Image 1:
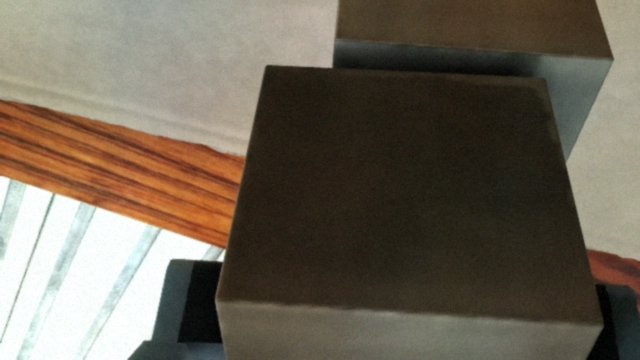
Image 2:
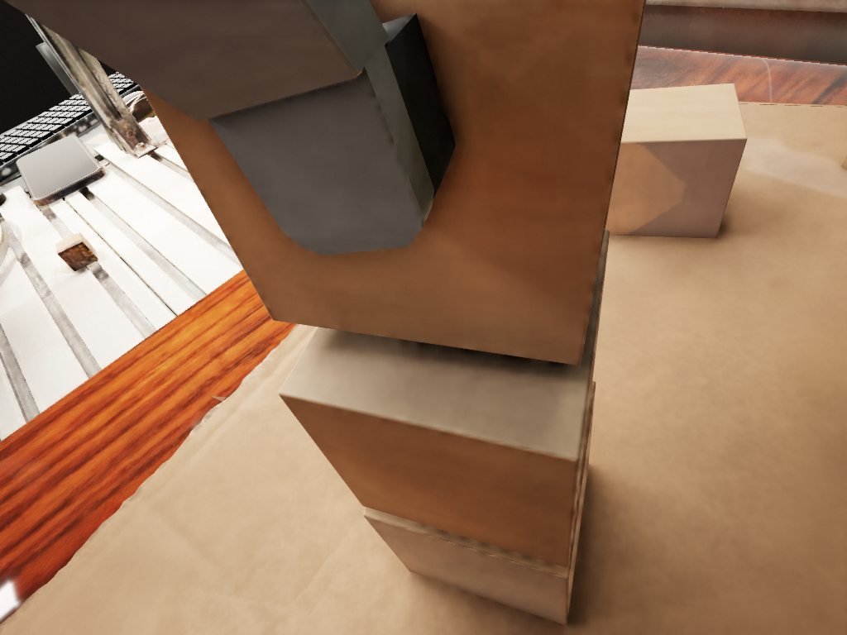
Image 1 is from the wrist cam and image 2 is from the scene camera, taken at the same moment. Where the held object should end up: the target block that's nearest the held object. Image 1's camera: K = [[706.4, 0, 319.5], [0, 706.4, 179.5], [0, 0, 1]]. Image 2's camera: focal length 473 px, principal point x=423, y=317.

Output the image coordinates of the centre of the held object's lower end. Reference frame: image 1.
x=393, y=174

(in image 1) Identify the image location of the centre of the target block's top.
x=448, y=146

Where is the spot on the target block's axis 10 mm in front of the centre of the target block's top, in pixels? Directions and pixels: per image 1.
x=450, y=178

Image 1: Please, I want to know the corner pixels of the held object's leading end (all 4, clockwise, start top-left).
x=264, y=63, x=546, y=76, x=493, y=260, x=277, y=247

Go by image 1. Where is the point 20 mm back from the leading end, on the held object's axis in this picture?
x=392, y=239

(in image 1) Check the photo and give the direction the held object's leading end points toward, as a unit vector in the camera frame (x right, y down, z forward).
[0.08, -0.71, 0.70]

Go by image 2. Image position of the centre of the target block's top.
x=453, y=305

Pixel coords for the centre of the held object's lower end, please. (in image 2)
x=449, y=243

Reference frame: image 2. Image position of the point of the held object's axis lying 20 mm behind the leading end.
x=439, y=163

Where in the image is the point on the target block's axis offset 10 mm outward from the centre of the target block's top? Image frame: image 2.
x=446, y=272

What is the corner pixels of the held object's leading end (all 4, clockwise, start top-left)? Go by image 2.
x=370, y=168, x=599, y=177, x=580, y=367, x=271, y=321

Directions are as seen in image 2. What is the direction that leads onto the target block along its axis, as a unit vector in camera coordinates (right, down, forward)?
[0.20, 0.66, 0.72]

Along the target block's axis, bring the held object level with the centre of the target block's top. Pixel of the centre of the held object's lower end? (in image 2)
x=453, y=265

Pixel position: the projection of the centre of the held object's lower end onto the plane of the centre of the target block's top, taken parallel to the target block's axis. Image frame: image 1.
x=393, y=153

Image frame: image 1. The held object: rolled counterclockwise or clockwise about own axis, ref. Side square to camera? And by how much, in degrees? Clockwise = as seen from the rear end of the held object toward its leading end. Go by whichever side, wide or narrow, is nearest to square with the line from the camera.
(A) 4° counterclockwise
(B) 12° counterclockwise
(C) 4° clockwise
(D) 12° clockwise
C

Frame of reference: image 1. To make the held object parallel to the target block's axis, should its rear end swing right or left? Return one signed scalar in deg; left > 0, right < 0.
0

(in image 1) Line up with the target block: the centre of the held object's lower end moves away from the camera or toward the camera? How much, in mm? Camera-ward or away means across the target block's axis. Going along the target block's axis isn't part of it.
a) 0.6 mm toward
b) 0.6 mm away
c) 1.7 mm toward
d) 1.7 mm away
c

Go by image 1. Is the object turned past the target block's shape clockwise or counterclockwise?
counterclockwise

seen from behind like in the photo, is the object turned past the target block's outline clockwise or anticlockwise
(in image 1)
anticlockwise

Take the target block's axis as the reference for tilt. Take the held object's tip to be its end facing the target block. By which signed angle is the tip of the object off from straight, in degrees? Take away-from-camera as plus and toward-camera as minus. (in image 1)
+4°

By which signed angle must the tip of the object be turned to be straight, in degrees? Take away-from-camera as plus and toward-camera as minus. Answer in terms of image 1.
-4°
